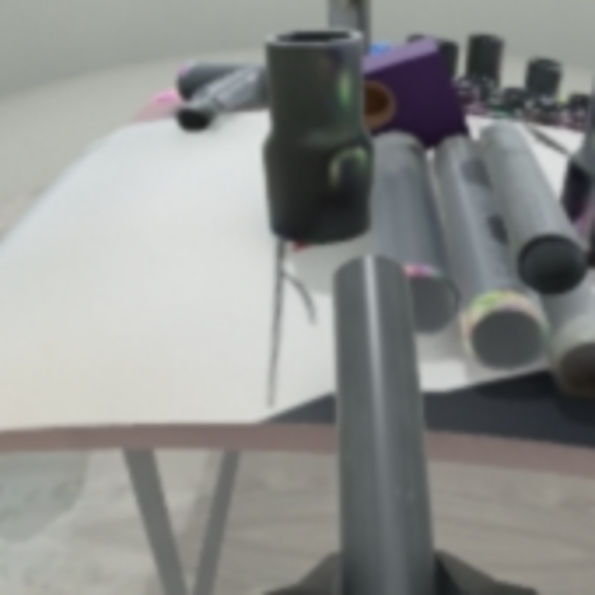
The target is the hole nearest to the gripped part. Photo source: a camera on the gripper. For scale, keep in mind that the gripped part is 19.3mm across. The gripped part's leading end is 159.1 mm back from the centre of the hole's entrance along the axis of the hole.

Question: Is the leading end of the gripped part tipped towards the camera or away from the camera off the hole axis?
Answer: Towards
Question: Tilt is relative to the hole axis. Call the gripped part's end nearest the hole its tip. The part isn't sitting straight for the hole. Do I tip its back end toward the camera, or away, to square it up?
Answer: Toward
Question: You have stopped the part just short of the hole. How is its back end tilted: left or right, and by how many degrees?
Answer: Right, 2.7°
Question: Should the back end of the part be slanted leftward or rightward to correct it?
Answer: It should be slanted leftward.
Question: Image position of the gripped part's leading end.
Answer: [370, 280]
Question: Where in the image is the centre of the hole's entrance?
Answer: [367, 105]
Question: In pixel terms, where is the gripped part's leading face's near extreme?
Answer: [370, 254]
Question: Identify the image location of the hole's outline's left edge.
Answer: [344, 105]
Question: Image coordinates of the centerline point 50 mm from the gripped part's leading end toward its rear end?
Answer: [381, 447]
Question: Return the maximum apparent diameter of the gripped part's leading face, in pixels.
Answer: 77 px
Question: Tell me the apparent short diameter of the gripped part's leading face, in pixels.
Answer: 50 px
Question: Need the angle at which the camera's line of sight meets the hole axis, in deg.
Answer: 16.5°
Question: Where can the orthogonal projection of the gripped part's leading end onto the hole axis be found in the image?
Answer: [369, 277]
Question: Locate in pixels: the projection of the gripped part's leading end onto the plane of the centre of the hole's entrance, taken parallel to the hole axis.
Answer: [368, 107]
